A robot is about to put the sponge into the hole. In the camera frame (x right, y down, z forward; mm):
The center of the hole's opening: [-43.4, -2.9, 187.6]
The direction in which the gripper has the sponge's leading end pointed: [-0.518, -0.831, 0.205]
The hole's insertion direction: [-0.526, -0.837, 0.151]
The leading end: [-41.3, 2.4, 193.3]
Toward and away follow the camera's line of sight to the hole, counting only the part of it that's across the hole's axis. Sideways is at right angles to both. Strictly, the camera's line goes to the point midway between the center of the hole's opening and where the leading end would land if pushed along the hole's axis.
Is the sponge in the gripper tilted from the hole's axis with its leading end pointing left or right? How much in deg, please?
Right, 1 deg

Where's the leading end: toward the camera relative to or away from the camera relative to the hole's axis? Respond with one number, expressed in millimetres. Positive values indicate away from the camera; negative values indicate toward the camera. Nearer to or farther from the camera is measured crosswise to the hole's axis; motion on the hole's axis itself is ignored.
+6.6

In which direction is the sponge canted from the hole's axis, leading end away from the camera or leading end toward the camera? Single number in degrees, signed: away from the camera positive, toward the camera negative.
+3
